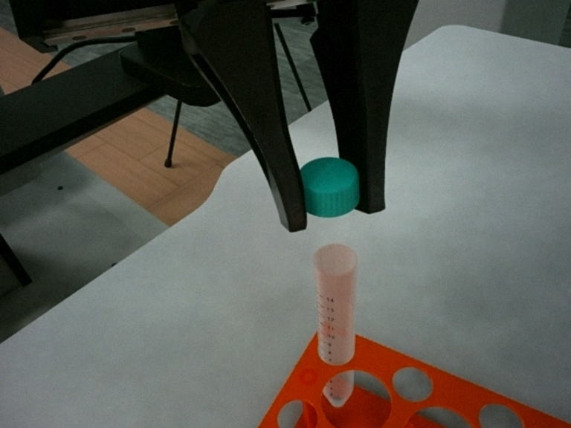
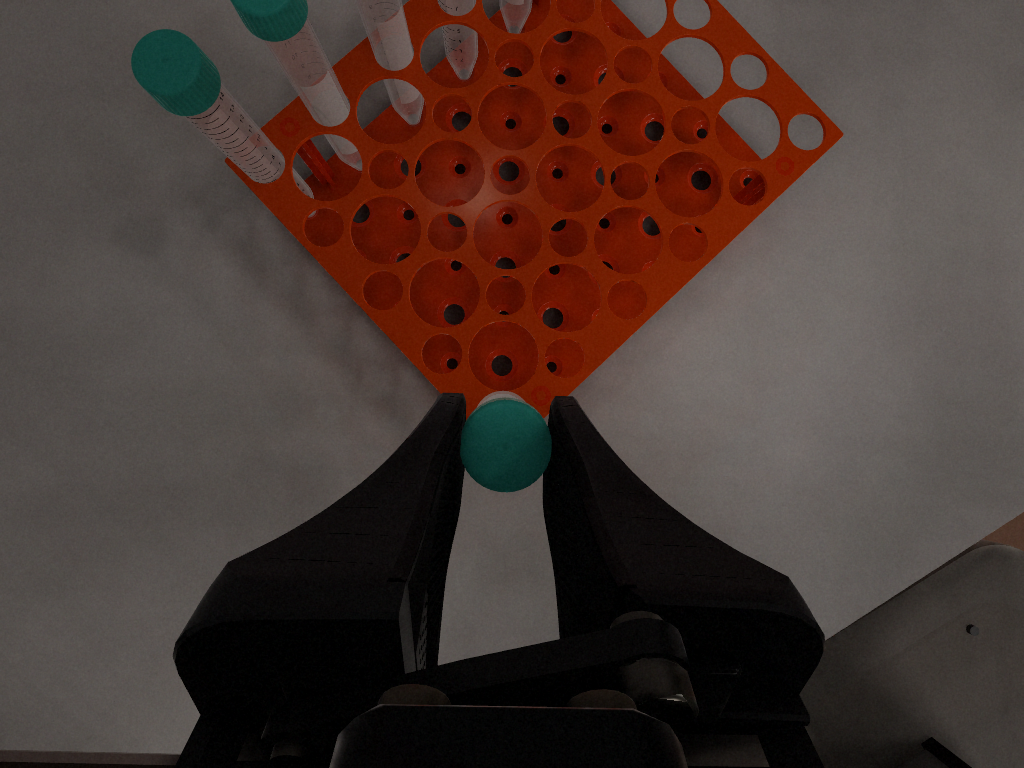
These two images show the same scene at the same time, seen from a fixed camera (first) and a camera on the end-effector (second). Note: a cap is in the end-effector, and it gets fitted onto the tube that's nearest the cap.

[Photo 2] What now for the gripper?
Shift the cap 4.6 mm toward the top of the picture. Then slide it straight on.
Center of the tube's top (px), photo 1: (335, 259)
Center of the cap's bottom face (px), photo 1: (328, 197)
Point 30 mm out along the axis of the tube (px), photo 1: (333, 198)
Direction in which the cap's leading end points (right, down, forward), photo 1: [0.08, 0.75, 0.65]
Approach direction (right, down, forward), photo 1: [0.08, 0.74, 0.66]
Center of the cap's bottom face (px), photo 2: (505, 442)
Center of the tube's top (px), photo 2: (502, 419)
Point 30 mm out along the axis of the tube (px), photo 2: (504, 423)
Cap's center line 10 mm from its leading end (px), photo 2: (505, 446)
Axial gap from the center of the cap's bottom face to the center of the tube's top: 26.8 mm
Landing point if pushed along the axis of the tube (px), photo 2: (503, 435)
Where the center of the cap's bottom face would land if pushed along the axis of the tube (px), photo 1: (330, 251)
